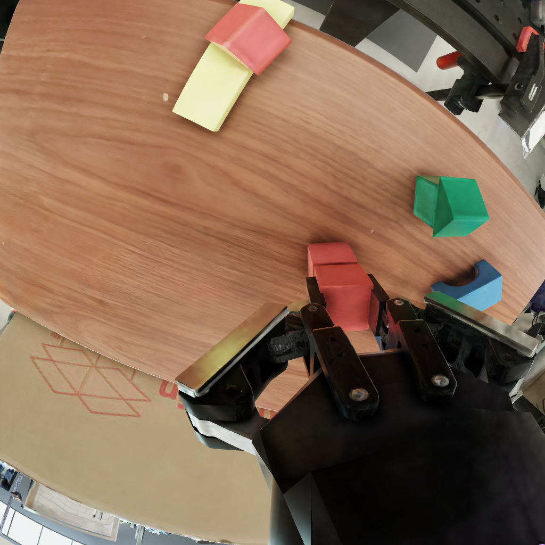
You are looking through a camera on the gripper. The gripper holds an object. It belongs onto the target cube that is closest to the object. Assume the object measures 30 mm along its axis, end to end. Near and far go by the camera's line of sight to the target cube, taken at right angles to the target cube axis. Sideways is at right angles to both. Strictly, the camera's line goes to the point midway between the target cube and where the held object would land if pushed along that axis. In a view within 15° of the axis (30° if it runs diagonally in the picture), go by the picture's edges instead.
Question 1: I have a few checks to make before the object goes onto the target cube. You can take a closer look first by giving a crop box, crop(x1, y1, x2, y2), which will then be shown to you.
crop(280, 250, 390, 360)
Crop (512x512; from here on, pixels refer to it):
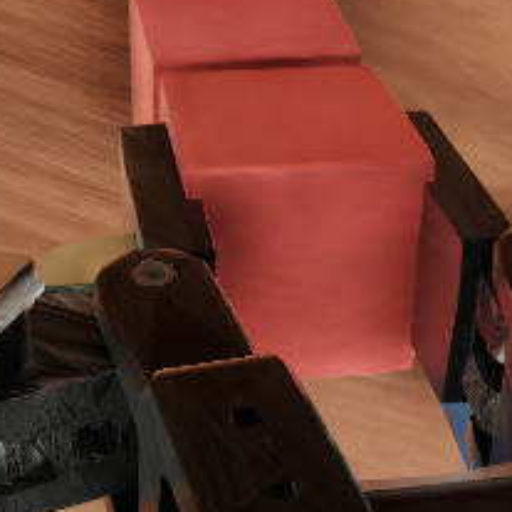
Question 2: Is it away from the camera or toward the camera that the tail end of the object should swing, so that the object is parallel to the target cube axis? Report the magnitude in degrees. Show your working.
Leading end at [263, 165]
30 mm back along its center line: [308, 274]
If it were straight, that would be at [311, 304]
The difference has a component of 27.2 px toward the camera
At about 6.43 px/mm, that's 27.2 / 6.43 = 4.2 mm
Its tail end leans asin(4.2 / 30) = 8° that way, so its leading end points away from the camera
Answer: 8° away
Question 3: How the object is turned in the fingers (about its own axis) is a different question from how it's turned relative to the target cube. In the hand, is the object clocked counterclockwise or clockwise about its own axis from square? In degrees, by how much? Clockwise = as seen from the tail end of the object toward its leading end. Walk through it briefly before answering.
Across its leading end, its midline runs from [158, 170] to [365, 160]
Square in the fingers, that would run from [158, 171] to [365, 159]
So it's rolled about 0°
Answer: 0°
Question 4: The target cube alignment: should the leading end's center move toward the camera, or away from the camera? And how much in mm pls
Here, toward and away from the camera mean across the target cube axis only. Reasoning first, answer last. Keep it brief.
Leading end at [263, 165], target cube at [256, 152]
Gap along the axis ≈ 2.9 mm
Pushed straight on, it lands at [259, 154]
Its miss has a component of 2.8 px away from the camera
Scale that way ≈ 5.96 px/mm
Offset = 2.8 / 5.96 = 0.5 mm
Answer: 0.5 mm toward
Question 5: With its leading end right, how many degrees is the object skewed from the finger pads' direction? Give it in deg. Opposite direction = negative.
0
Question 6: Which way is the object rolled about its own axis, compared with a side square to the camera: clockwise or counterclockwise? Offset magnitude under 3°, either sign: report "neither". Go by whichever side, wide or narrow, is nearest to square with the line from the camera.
Clockwise
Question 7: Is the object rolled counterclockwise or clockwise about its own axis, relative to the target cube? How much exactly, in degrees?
1° clockwise
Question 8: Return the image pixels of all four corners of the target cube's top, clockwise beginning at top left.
[152, 64], [364, 50], [348, 231], [153, 247]
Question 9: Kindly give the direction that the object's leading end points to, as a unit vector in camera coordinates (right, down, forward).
[0.03, -0.38, 0.93]
